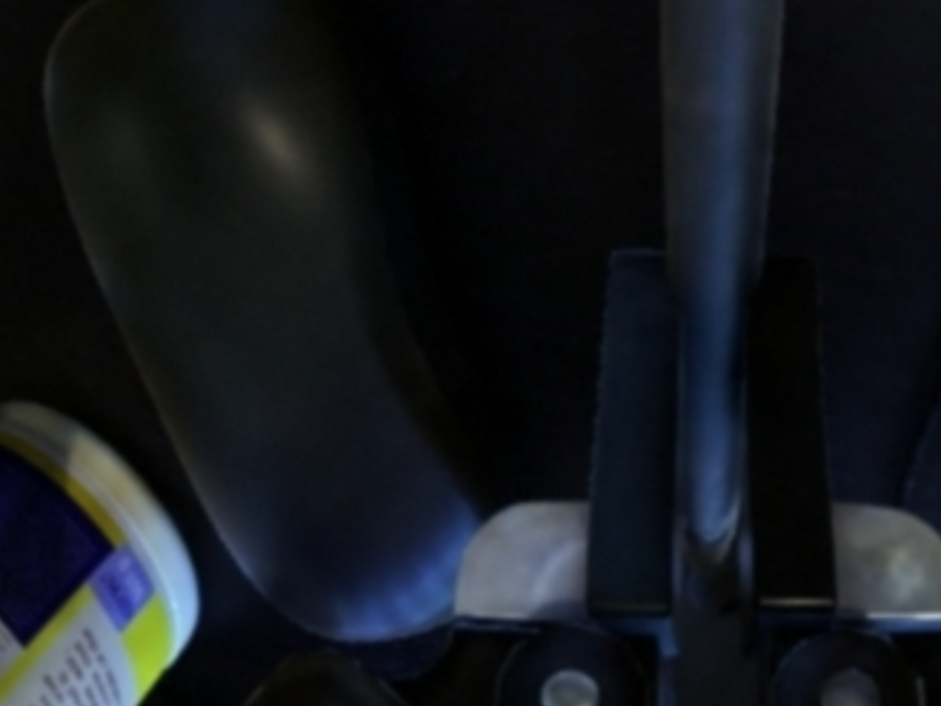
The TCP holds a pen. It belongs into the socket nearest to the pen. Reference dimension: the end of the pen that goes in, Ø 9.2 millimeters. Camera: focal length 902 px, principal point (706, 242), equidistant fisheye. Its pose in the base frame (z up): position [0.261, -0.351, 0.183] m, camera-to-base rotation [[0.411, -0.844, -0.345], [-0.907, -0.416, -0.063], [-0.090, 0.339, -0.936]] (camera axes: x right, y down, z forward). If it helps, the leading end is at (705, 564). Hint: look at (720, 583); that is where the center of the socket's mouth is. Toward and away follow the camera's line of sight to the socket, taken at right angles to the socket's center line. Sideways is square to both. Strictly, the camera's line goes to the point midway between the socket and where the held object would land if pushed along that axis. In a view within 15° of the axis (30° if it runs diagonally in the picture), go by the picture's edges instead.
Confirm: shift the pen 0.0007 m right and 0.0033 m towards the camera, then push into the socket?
Not yet. Swing the pen's back end 11 degrees left, pivoting on its leading end. Then make that move, and slide it straight in.

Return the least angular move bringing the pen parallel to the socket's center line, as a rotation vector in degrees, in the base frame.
[-2, -7, 8]

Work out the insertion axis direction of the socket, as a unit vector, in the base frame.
[-0.71, -0.43, -0.55]
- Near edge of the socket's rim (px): (735, 611)
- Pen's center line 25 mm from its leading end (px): (707, 499)
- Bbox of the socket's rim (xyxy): [687, 552, 753, 615]
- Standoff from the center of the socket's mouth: 0.0028 m
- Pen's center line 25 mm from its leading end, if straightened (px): (678, 515)
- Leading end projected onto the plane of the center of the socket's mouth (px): (707, 569)
